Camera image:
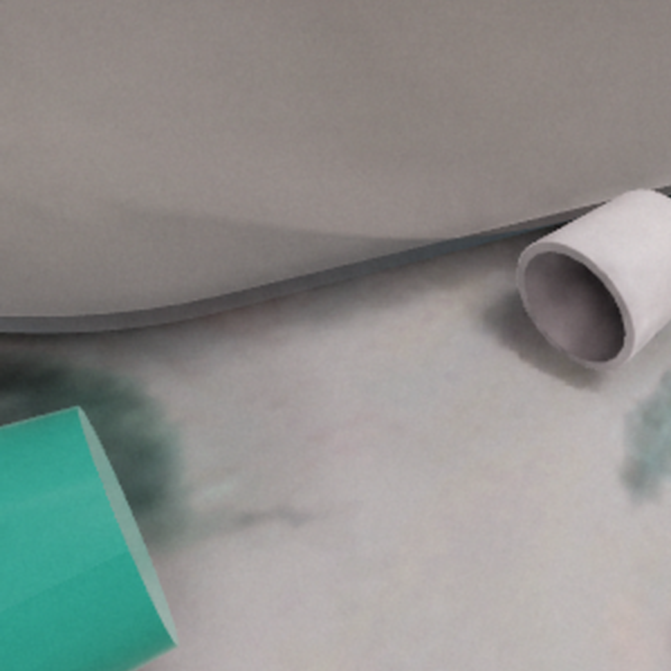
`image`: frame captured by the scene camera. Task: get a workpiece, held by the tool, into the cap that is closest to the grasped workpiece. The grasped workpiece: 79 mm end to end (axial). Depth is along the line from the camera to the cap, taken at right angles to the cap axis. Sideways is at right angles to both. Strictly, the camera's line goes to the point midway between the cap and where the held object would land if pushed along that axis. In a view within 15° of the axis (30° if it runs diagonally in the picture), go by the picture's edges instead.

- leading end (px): [131, 524]
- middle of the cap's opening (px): [572, 310]
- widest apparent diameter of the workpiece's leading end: 257 px
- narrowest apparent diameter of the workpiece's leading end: 13 px
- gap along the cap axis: 48.0 mm
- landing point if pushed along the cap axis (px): [570, 255]

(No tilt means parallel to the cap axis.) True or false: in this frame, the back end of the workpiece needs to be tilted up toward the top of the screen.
False

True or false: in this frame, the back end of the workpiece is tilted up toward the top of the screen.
True

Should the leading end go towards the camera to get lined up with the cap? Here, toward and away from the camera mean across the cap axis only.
no

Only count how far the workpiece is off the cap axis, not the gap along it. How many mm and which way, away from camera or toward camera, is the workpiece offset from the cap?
7.8 mm toward the camera.
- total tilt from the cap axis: 15 deg
